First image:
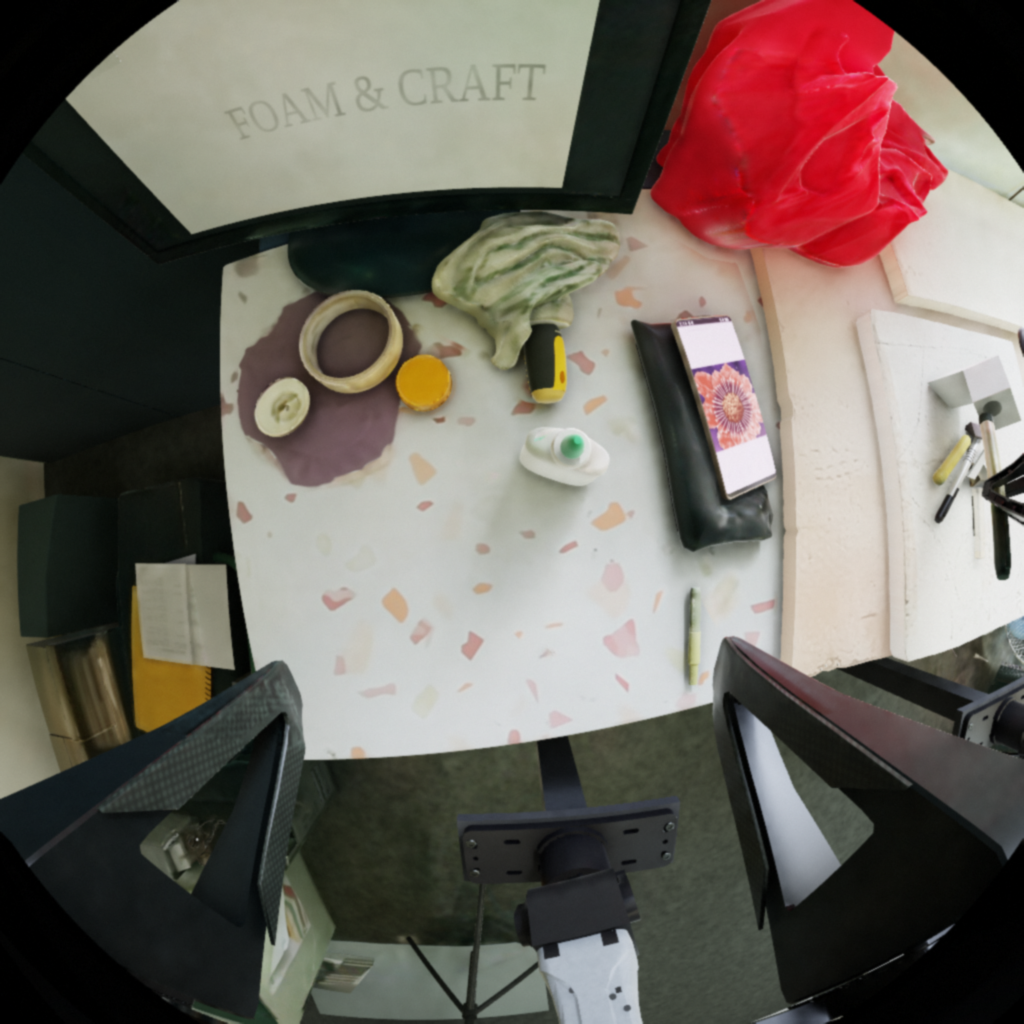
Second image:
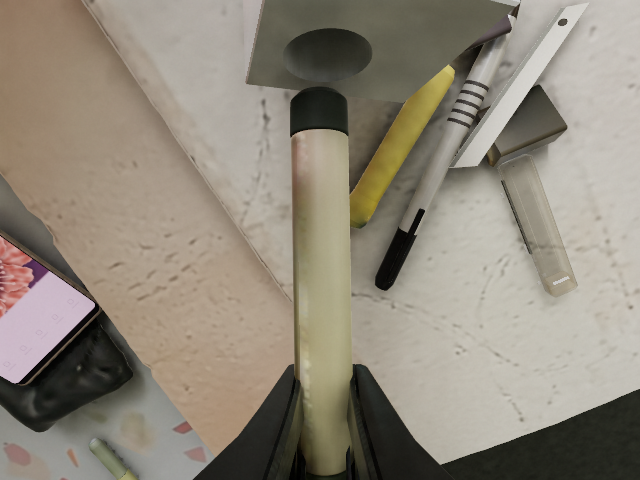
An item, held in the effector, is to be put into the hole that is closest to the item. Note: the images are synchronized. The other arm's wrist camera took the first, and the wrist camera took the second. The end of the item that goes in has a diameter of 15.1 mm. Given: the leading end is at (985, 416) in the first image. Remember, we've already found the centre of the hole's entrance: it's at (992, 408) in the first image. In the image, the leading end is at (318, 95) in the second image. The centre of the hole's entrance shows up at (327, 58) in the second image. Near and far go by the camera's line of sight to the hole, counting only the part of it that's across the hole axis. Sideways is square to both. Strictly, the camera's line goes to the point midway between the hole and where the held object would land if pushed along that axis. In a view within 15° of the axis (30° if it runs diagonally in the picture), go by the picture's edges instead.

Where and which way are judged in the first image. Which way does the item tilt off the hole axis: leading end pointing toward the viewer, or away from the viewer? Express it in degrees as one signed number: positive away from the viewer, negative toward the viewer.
0.0
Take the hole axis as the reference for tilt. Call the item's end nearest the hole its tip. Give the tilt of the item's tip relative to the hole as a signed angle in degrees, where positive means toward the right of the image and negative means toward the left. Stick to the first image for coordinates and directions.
+3.6°
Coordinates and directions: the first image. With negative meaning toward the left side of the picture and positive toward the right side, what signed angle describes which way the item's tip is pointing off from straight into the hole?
+3.6°
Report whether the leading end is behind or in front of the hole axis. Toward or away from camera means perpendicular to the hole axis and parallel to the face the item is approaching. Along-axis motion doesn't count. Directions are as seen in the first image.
behind
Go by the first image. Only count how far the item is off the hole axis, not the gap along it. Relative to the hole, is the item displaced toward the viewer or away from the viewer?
Away from the viewer
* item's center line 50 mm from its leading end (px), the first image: (993, 461)
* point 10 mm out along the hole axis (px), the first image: (994, 417)
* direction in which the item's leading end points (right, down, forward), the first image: [0.38, -0.86, 0.35]
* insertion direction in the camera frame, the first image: [0.35, -0.84, 0.41]
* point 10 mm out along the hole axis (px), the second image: (329, 99)
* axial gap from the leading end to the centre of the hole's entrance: 4.2 mm
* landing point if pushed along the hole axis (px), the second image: (318, 80)
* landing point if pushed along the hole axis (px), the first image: (984, 412)
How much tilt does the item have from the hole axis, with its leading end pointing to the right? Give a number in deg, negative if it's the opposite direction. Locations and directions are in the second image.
1.5
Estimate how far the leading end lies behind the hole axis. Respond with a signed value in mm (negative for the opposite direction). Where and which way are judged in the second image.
9.3
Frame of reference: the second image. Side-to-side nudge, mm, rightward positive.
2.5 mm
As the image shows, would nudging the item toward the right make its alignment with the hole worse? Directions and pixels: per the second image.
No
